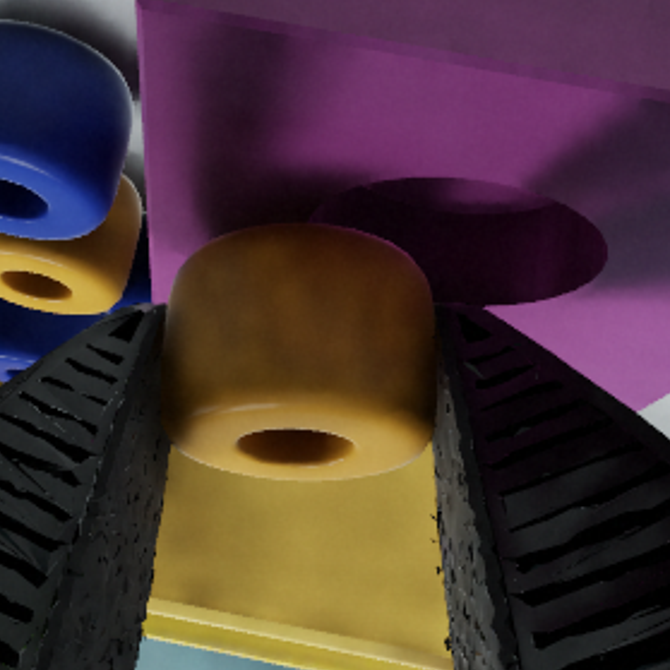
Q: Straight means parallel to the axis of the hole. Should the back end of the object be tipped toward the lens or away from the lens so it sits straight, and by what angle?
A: Away from the lens, 4°
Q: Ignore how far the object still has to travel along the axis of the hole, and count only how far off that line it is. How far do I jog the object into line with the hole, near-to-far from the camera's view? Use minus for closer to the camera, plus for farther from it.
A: -7 mm
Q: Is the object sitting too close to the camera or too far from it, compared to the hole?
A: Too far
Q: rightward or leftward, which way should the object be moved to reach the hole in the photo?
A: rightward
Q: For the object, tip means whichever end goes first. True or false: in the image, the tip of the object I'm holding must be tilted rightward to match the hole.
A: True
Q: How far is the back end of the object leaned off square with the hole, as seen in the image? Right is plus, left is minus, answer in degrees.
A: 8°
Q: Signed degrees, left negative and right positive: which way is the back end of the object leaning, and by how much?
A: +8°
